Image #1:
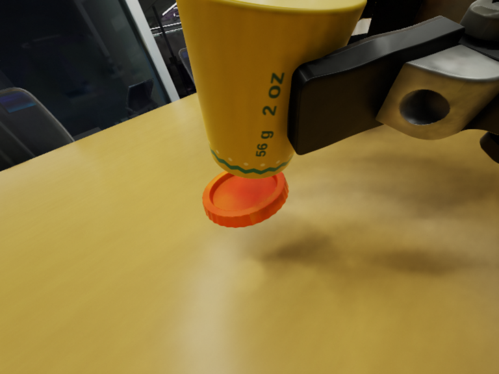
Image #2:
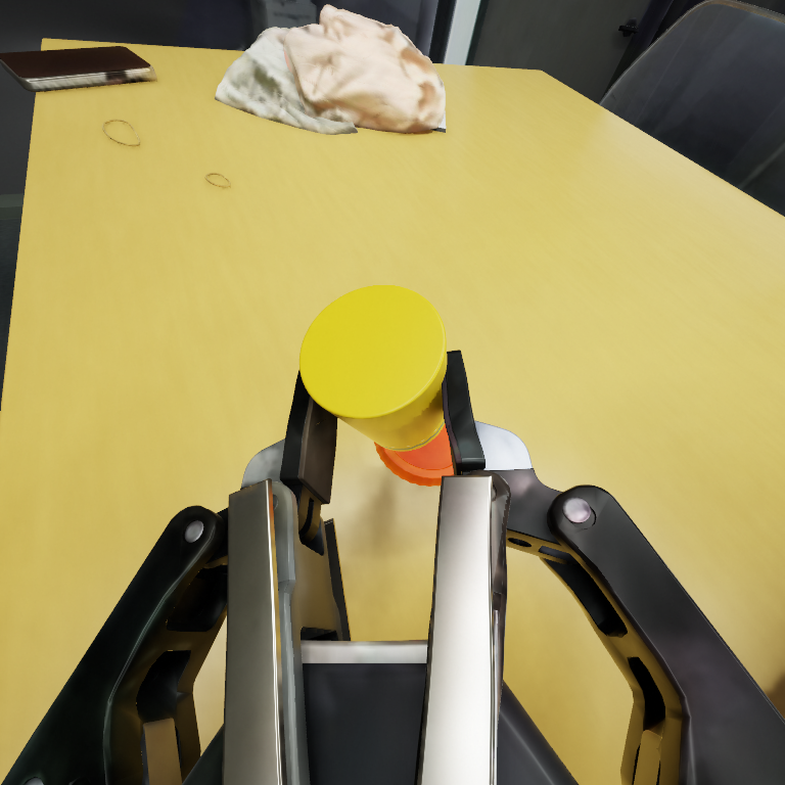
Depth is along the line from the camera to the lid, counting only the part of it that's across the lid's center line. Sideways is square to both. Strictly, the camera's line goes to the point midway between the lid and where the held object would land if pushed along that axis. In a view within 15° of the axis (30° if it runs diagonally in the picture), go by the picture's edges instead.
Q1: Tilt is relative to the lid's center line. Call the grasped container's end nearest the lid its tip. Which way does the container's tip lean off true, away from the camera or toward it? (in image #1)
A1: Away

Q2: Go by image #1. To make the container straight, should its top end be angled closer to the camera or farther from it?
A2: It should be angled farther from the camera.

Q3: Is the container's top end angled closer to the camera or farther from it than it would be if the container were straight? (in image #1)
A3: It's angled closer to the camera.

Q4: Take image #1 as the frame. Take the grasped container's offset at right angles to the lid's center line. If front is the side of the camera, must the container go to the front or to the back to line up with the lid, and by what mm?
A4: To the back, 15 mm.

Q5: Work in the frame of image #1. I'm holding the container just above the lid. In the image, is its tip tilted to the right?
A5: No

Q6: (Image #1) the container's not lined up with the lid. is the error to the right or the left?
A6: to the right

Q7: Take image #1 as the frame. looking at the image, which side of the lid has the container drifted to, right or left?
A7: right
